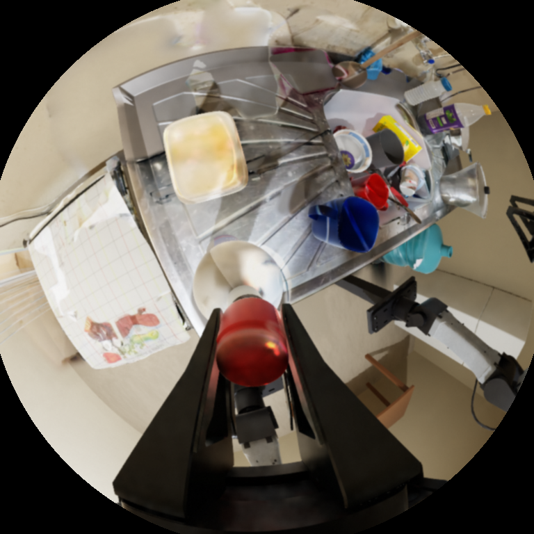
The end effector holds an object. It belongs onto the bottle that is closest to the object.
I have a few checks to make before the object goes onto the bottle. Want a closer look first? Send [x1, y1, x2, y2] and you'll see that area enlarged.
[180, 270, 340, 430]
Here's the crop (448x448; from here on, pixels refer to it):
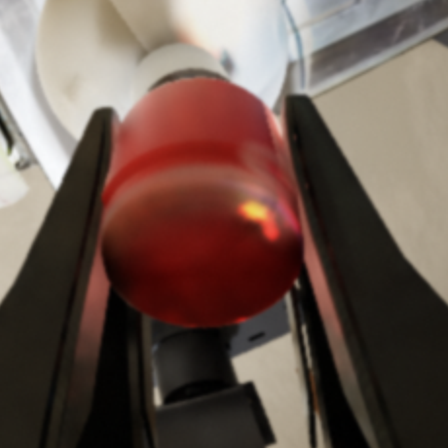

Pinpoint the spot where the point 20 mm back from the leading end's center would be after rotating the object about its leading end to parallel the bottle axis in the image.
[228, 218]

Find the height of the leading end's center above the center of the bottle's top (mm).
19

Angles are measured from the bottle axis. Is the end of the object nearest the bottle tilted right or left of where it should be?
right

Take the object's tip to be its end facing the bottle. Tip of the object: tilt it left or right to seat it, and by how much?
Left by 10°

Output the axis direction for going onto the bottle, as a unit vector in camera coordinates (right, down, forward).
[-0.26, -0.21, 0.94]

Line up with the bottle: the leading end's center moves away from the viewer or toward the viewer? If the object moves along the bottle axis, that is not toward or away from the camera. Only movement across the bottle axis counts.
away

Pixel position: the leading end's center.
[200, 149]

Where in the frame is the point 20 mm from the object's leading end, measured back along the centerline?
[202, 222]

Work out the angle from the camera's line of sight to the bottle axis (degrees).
28

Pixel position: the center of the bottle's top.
[191, 119]

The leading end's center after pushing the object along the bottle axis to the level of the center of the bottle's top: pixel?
[182, 105]
